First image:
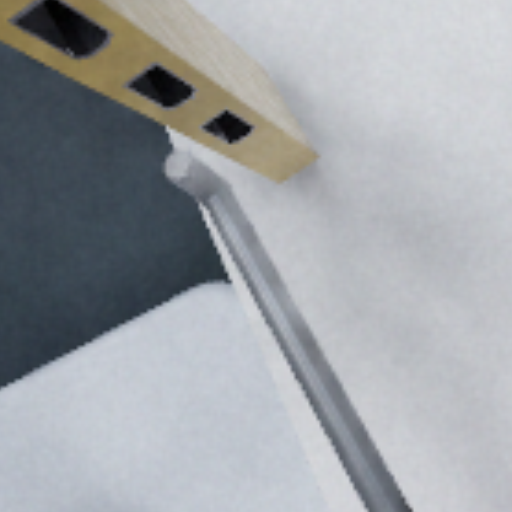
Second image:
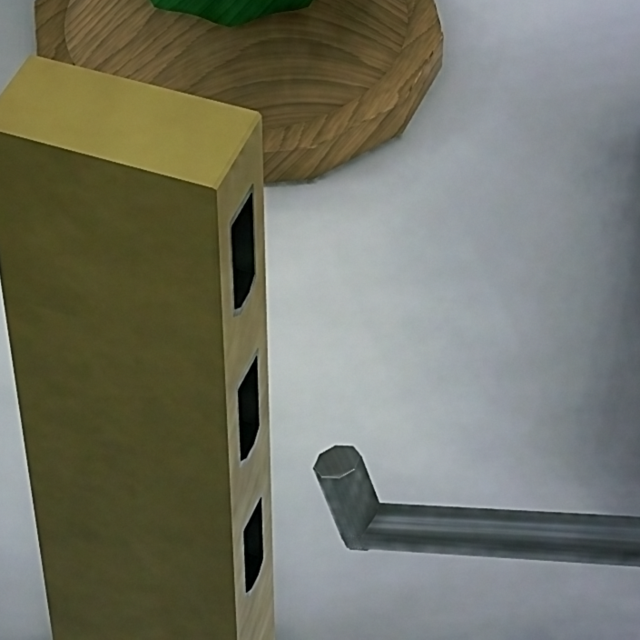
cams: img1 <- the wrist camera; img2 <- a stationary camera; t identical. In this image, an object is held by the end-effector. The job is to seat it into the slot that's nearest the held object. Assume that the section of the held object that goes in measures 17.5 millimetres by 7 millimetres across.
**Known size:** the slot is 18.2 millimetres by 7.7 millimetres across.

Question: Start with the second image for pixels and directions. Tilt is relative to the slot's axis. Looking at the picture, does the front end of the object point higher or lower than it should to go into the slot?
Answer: lower
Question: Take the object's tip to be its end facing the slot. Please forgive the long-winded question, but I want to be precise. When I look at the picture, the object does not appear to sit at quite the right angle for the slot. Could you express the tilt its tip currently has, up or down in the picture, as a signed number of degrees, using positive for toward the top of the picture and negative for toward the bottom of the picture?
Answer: -12.7°
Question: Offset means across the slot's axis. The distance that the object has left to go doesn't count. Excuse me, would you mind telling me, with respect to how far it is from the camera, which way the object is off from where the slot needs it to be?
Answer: Too far from the camera
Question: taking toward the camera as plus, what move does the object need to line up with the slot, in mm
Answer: +2.4 mm
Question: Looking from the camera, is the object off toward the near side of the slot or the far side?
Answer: Far side
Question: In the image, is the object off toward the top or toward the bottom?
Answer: Bottom
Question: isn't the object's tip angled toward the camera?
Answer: no
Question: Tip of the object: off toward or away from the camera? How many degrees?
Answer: Away, 12.5°
